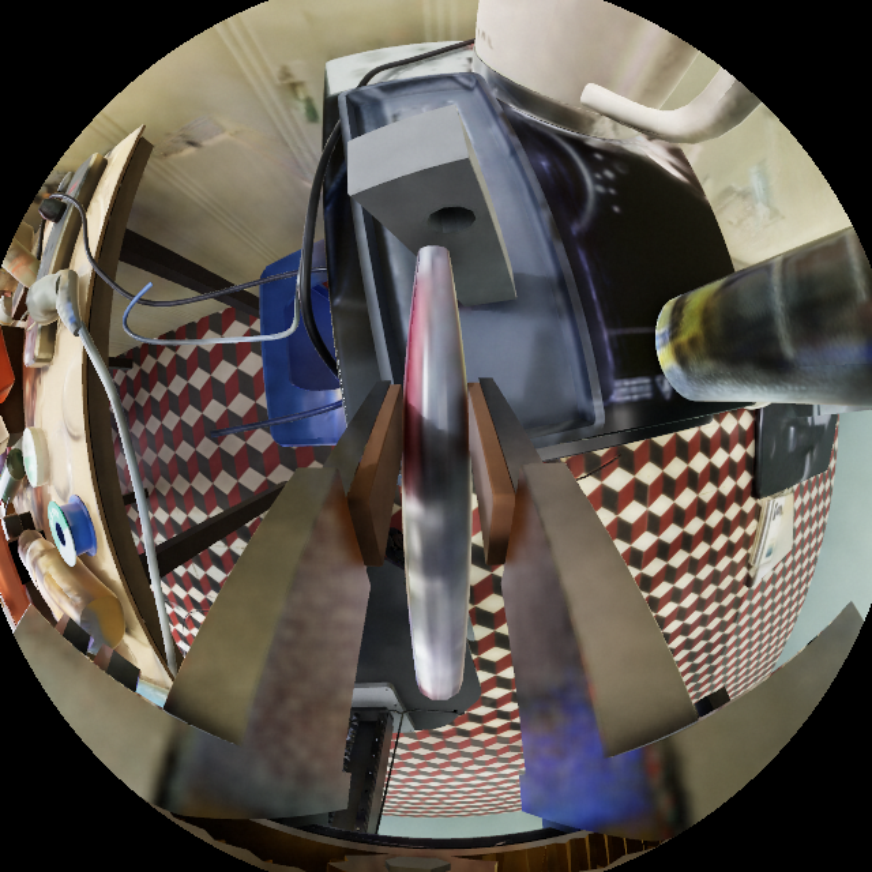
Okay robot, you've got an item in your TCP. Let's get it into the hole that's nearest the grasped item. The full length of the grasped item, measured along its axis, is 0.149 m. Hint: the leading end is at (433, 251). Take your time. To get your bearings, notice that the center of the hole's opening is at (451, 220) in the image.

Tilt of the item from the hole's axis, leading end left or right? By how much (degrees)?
6.1° right

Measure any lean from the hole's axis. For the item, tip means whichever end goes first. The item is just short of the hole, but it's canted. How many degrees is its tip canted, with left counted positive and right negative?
-6.1°

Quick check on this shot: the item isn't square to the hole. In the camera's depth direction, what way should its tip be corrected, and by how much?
Away from the camera, 5.4°

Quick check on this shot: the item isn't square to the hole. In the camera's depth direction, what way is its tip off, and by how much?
Toward the camera, 5.4°

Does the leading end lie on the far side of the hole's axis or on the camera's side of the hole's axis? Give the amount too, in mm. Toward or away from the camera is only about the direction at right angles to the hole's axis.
7 mm to the far side

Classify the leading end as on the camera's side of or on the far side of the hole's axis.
far side
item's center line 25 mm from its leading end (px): (434, 344)
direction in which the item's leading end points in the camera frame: [-0.01, -0.98, -0.19]

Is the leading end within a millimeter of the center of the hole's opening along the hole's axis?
no
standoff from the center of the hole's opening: 5 mm
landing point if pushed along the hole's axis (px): (431, 235)
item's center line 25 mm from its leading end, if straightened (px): (444, 342)
